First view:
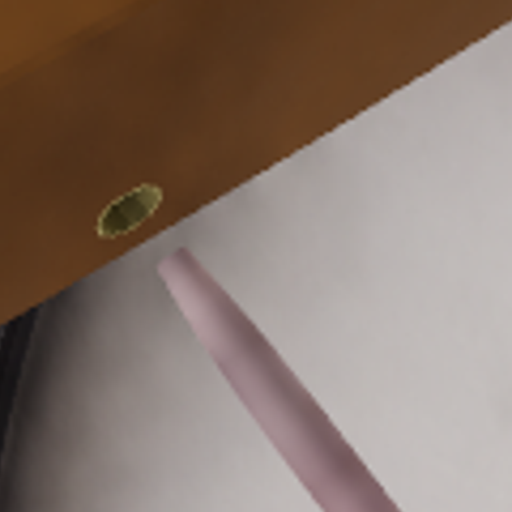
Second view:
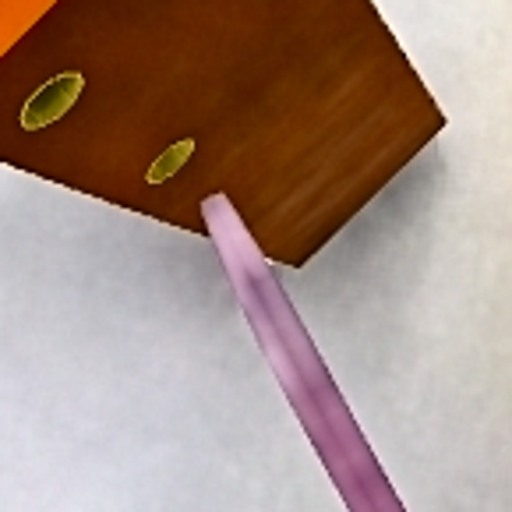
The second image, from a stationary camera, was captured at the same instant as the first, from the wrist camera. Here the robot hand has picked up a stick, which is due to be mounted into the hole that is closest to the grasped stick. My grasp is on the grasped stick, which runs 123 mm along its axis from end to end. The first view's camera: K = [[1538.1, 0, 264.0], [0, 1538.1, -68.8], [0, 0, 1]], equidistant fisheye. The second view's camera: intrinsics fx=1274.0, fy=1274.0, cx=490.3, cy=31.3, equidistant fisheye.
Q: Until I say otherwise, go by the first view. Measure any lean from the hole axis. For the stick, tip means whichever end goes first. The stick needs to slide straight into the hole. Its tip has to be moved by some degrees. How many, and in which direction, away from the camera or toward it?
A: 16 degrees, away from the camera.

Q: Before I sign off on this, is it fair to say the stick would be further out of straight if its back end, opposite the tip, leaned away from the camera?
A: Yes

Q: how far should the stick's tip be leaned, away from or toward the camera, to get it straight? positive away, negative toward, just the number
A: +16°
